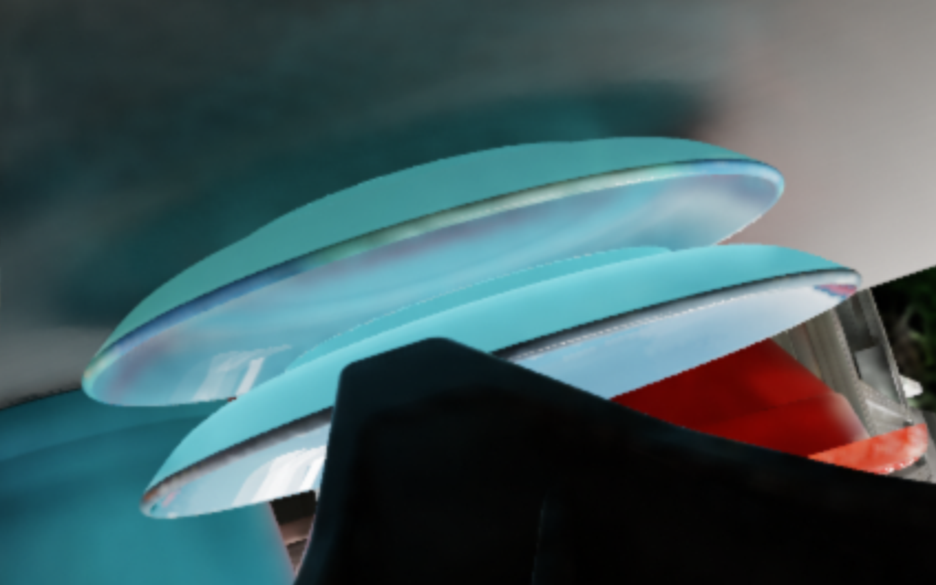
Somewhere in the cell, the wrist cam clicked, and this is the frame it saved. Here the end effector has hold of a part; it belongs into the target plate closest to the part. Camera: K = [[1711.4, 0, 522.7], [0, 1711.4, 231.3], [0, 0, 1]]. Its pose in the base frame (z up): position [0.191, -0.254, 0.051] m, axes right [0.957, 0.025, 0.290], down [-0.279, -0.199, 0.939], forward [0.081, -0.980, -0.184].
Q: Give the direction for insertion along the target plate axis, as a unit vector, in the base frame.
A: [0.00, 0.00, -1.00]
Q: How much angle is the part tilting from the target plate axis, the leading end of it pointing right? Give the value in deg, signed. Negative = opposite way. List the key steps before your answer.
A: Leading end at (479, 314)
10 mm back along its center line: (502, 385)
If it were straight, that would be at (501, 385)
The difference has a component of 1.2 px right
At about 7.49 px/mm, that's 1.2 / 7.49 = 0.2 mm
Its tail end leans asin(0.2 / 10) = 1° that way, so its leading end points left
So: -1
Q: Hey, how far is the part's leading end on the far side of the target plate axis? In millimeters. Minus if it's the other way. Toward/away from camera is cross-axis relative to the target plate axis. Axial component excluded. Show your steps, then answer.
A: Leading end at (479, 314), target plate at (442, 297)
Gap along the axis ≈ 4.5 mm
Pushed straight in, it lands at (470, 283)
Its miss has a component of 5.8 px towards the camera
Scale that way ≈ 1.19 px/mm
Offset = 5.8 / 1.19 = 4.9 mm
So: -4.9
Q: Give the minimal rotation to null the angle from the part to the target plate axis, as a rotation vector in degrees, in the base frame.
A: [0, -1, 0]
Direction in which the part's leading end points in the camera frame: [-0.30, -0.94, 0.18]
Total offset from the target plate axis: 6.5 mm
